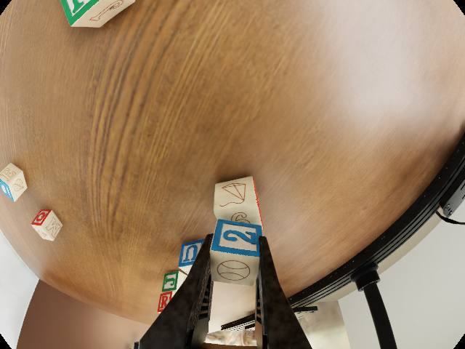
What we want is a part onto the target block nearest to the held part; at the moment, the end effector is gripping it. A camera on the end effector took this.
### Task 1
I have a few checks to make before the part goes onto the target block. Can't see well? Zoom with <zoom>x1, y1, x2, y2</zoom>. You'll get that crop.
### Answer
<zoom>160, 170, 290, 300</zoom>
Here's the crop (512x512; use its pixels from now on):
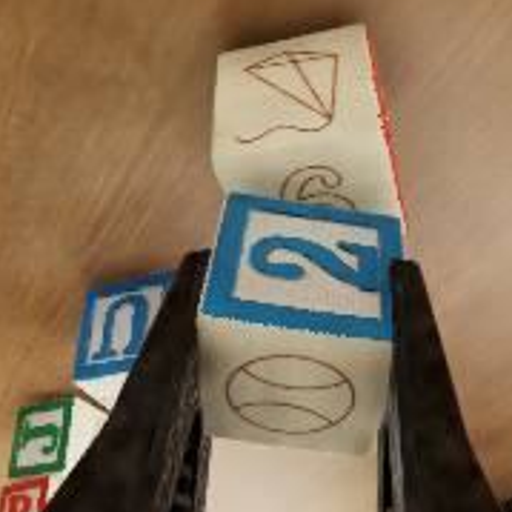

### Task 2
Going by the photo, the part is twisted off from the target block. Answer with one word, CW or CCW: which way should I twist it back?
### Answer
CCW

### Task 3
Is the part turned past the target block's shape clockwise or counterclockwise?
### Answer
clockwise

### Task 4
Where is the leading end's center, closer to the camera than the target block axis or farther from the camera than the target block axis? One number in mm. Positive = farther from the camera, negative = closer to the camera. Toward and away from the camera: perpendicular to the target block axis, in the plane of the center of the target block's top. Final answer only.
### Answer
9.0

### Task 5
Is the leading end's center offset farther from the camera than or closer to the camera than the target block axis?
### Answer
Farther

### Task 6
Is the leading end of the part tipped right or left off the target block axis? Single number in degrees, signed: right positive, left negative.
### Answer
5

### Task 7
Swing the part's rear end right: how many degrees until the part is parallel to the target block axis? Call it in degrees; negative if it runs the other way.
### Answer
5

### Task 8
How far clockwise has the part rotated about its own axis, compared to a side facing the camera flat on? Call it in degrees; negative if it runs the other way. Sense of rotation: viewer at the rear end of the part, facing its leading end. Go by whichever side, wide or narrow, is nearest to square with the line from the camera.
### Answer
5

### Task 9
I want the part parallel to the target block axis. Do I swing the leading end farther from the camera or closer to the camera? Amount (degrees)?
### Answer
Closer, 13 degrees

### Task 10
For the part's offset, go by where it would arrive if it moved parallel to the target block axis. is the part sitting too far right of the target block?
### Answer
no
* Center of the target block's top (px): (315, 204)
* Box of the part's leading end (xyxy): [211, 186, 403, 333]
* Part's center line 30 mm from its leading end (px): (290, 395)
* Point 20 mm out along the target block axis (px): (321, 298)
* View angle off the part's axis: 42 degrees
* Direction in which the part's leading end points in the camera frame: [0.07, -0.39, 0.92]
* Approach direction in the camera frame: [-0.03, -0.58, 0.81]
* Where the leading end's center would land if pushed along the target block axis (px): (300, 236)
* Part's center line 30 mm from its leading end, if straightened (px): (309, 417)
